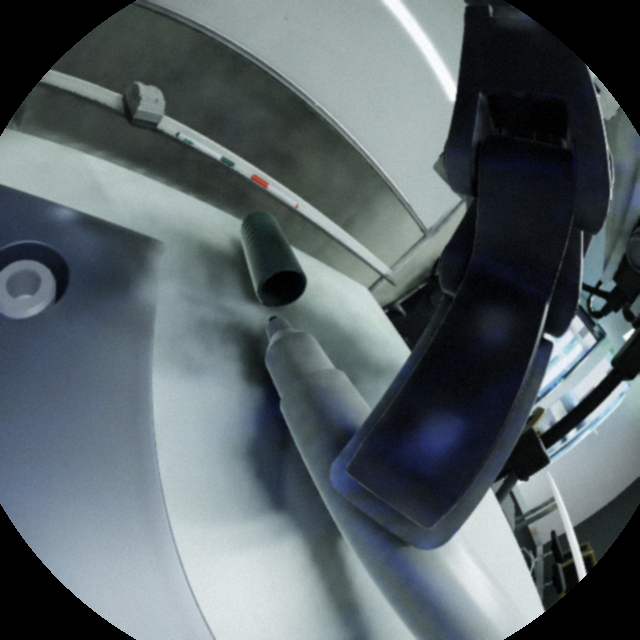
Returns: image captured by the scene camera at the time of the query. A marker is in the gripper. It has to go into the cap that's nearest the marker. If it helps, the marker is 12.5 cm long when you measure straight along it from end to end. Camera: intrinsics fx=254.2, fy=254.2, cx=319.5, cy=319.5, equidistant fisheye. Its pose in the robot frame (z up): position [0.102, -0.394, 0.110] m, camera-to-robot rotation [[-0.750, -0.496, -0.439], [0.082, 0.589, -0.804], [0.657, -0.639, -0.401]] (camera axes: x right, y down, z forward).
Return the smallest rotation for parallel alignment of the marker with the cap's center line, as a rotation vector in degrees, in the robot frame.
[-10, -4, 4]
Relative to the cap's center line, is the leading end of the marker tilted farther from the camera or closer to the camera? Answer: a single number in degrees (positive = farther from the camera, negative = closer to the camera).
10
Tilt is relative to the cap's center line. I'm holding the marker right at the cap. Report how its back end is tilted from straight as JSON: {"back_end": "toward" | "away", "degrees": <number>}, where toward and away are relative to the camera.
{"back_end": "toward", "degrees": 10}
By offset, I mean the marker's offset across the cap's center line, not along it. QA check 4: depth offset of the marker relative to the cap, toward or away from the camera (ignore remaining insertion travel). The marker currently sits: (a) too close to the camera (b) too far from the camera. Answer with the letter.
b
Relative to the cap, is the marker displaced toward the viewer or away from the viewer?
Away from the viewer
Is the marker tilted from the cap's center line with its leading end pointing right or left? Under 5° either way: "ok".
Left
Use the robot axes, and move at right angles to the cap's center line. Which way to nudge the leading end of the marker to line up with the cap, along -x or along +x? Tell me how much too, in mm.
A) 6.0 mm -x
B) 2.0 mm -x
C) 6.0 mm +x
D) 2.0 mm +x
B
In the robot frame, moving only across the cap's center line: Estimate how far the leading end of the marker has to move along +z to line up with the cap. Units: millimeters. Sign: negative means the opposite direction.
6.5
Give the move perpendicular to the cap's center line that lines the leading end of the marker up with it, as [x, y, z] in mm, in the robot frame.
[-2.0, -0.8, 6.5]
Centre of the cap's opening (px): [283, 289]
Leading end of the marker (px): [272, 318]
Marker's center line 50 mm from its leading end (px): [356, 466]
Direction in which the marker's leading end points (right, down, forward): [-0.44, -0.59, 0.68]
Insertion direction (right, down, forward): [-0.36, -0.74, 0.57]
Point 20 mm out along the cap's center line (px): [303, 336]
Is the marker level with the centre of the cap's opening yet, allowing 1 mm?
No
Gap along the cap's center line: 8.2 mm
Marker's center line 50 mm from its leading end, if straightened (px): [335, 480]
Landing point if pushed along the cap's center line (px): [266, 300]
